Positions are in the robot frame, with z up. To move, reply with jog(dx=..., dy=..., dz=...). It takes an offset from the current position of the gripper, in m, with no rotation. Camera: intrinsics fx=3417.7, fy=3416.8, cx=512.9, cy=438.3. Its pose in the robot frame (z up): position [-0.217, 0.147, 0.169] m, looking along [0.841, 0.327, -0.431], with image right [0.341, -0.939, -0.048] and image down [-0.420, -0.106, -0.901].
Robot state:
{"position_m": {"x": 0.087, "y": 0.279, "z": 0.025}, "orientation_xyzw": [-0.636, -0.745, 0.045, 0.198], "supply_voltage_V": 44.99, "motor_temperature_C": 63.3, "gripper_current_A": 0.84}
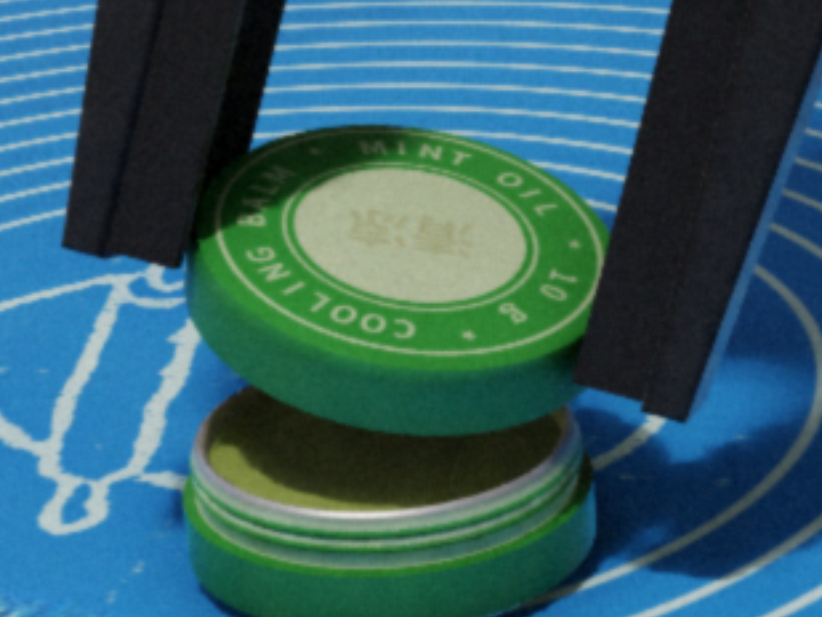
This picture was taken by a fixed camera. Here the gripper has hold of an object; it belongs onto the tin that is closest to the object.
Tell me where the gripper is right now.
{"x": 0.087, "y": 0.279, "z": 0.025}

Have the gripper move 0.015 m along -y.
jog(dx=0.000, dy=-0.015, dz=0.000)

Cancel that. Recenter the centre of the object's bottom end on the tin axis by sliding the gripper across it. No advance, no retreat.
jog(dx=-0.008, dy=-0.001, dz=0.000)
